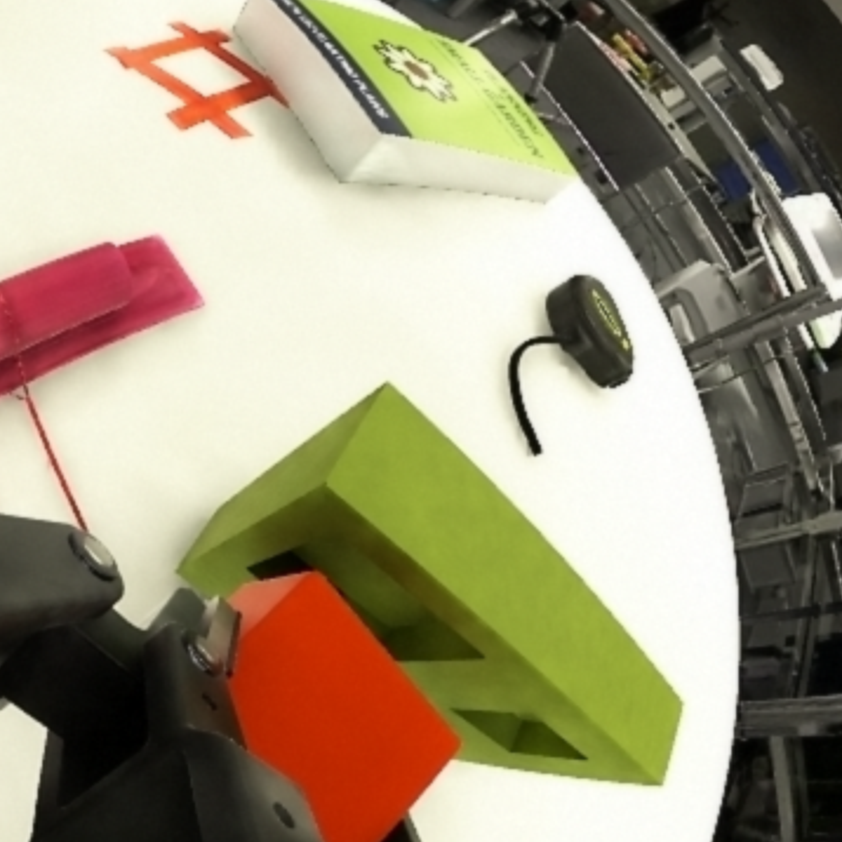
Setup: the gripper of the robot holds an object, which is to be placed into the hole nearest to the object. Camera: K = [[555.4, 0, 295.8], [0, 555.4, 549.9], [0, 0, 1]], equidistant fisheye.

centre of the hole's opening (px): (357, 611)
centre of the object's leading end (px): (345, 655)
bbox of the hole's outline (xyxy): [244, 531, 488, 662]
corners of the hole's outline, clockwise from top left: (244, 568), (334, 531), (488, 659), (371, 662)
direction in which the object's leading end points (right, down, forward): [0.69, -0.65, 0.33]
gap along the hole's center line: 0.0154 m
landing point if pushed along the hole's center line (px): (373, 600)

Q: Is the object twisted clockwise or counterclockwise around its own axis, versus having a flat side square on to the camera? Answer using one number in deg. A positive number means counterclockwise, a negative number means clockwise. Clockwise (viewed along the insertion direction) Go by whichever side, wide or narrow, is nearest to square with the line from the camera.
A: -21

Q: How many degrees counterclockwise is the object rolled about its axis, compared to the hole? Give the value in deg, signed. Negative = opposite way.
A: 2

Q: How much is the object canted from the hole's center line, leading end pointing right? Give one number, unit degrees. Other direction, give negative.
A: 15

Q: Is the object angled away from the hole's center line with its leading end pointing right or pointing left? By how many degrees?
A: 15 deg right

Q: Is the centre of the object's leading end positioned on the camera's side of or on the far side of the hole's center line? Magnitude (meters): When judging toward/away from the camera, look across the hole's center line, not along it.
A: 0.0112 m to the camera's side

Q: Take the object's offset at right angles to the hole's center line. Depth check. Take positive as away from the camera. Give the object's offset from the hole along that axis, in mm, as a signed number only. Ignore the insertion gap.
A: -11.2
